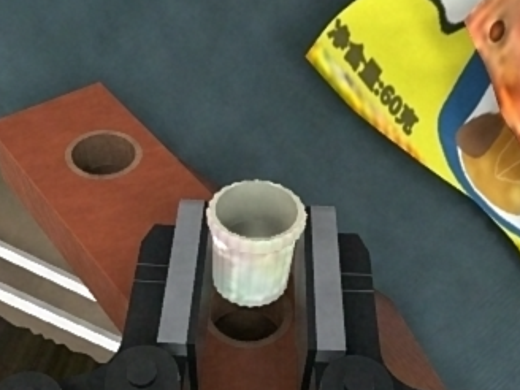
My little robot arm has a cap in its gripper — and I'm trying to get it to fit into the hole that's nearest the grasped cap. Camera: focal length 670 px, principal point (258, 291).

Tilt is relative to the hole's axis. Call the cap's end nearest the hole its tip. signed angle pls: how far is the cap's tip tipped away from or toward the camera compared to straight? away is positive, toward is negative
-3.6°
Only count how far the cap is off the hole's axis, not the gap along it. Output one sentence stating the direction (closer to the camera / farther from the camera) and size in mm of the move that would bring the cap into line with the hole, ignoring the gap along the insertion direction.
Move it 1.7 mm farther from the camera.
